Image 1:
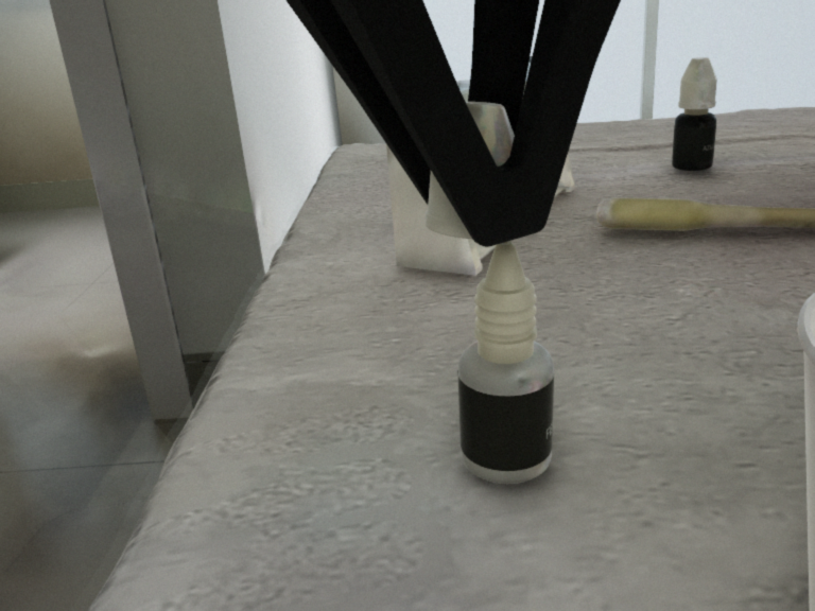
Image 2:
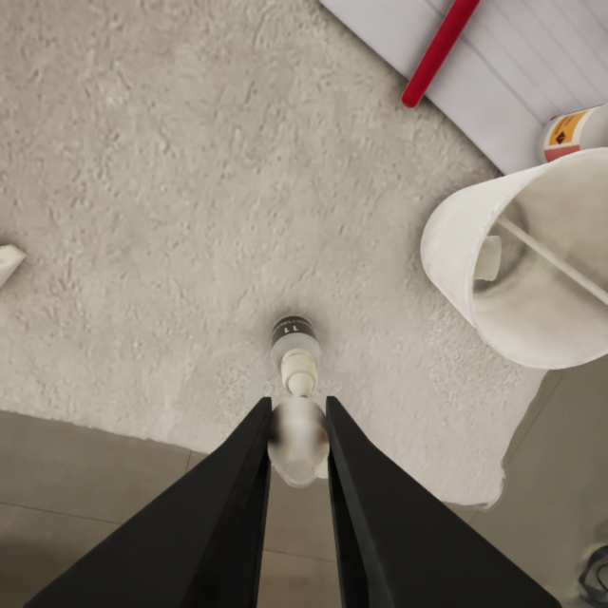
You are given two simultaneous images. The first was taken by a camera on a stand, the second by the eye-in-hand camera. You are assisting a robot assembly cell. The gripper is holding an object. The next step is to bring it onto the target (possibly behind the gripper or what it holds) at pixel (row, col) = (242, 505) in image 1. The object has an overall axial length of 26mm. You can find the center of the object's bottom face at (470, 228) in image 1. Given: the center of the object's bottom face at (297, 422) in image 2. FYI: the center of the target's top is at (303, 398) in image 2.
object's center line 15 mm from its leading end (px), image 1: (477, 157)
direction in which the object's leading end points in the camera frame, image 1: [-0.06, 0.94, 0.33]
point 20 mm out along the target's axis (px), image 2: (307, 439)
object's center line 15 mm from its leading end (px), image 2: (298, 449)
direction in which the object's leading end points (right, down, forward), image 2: [-0.04, -0.17, 0.98]
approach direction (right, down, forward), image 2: [-0.07, -0.32, 0.95]
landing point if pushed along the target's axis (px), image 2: (297, 415)
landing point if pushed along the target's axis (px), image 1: (470, 245)
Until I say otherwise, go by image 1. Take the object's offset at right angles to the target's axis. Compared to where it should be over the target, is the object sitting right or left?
left
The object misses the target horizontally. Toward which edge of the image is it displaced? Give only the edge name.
left
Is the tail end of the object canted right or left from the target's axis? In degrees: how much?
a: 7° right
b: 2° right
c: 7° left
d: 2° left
a
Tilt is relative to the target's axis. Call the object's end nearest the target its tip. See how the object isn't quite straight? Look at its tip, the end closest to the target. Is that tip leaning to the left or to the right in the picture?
Left
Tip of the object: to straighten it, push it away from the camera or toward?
Away
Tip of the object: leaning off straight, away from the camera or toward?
Toward
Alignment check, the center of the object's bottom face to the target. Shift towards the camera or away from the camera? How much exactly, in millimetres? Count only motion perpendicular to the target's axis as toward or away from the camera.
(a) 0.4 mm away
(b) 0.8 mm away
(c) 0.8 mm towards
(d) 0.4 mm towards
b
